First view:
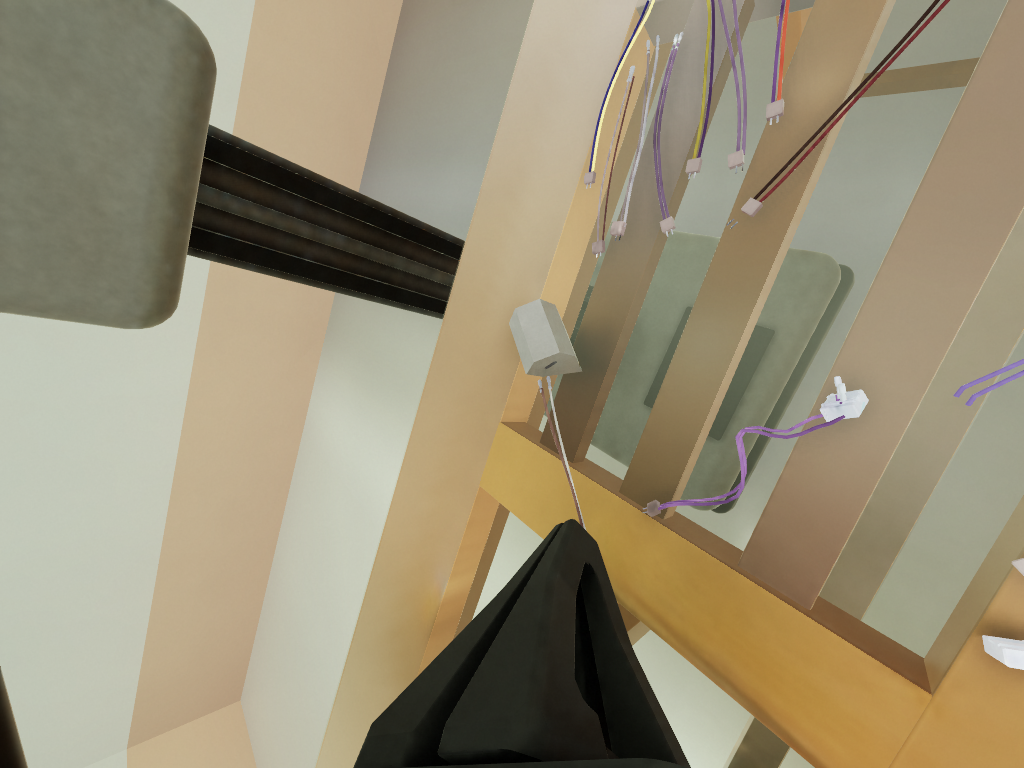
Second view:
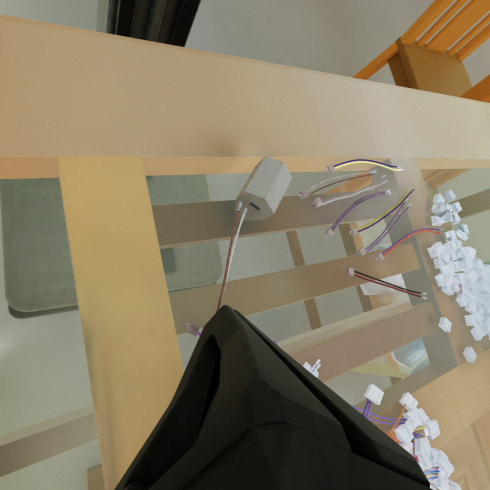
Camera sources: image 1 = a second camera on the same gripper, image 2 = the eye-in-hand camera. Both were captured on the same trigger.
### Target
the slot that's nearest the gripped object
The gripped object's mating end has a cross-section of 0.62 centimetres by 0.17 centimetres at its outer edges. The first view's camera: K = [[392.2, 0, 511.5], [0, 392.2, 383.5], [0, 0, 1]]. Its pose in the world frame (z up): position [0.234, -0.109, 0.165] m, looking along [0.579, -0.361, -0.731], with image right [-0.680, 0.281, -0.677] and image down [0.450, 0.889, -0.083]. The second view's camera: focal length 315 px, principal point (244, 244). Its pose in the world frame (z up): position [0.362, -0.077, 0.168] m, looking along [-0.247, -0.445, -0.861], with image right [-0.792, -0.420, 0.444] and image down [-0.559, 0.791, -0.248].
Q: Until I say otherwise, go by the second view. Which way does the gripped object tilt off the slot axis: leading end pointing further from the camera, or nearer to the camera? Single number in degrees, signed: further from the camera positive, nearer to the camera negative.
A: 17
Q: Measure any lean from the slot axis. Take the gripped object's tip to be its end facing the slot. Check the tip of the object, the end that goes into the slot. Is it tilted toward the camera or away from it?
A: Away from it
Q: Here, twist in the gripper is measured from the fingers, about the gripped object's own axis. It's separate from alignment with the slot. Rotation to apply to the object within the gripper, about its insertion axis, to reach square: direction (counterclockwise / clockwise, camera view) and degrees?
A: counterclockwise, 12°
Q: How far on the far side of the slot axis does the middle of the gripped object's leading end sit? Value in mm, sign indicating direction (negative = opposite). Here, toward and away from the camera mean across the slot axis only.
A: -1.3
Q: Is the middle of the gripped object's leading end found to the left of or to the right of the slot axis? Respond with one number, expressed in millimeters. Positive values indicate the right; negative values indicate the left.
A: -5.9
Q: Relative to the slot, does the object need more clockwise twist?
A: No.
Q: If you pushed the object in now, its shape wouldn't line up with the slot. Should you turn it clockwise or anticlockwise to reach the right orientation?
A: Turn it anticlockwise.
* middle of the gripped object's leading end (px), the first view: (543, 378)
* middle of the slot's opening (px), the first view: (550, 365)
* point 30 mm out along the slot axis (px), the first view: (571, 424)
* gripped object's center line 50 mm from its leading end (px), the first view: (566, 473)
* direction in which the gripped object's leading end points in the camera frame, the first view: [-0.13, -0.76, 0.63]
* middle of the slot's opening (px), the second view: (254, 206)
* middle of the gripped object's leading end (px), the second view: (243, 205)
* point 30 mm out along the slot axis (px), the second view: (232, 247)
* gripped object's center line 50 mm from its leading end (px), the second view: (225, 274)
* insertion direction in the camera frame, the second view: [0.42, -0.79, 0.44]
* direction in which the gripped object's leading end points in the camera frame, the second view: [0.17, -0.73, 0.66]
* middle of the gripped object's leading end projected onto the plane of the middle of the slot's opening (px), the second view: (246, 200)
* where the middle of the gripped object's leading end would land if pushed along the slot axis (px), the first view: (541, 371)
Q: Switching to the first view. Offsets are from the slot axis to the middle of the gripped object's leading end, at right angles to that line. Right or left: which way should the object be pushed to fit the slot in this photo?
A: It should be pushed to the right.
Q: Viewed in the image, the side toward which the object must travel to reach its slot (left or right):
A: Right
